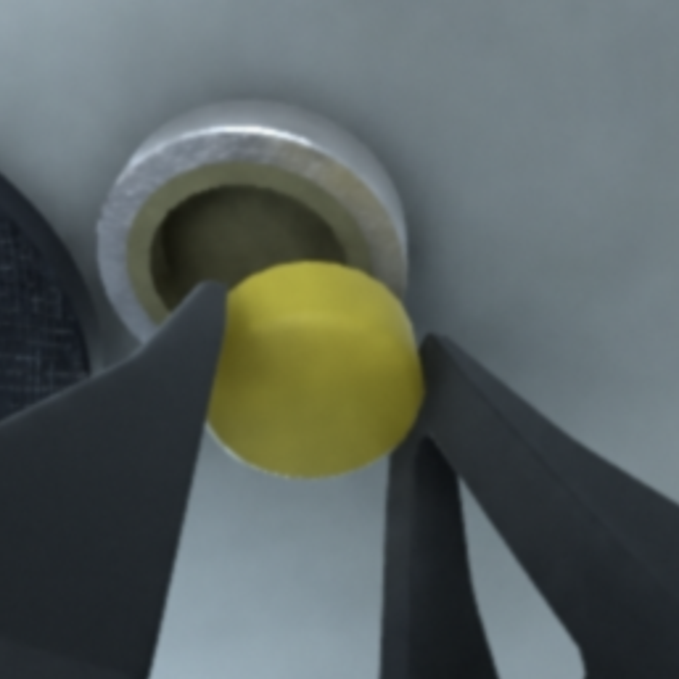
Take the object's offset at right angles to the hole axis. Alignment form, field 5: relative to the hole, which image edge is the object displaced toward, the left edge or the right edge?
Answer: Right edge
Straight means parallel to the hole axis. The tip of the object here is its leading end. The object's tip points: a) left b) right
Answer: a
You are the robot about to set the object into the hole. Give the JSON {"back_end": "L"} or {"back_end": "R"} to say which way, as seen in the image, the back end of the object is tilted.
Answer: {"back_end": "R"}
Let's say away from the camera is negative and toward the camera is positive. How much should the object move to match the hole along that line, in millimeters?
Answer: +3.3 mm
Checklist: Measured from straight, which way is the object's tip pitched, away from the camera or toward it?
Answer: The tip is pitched 4° away from the camera.
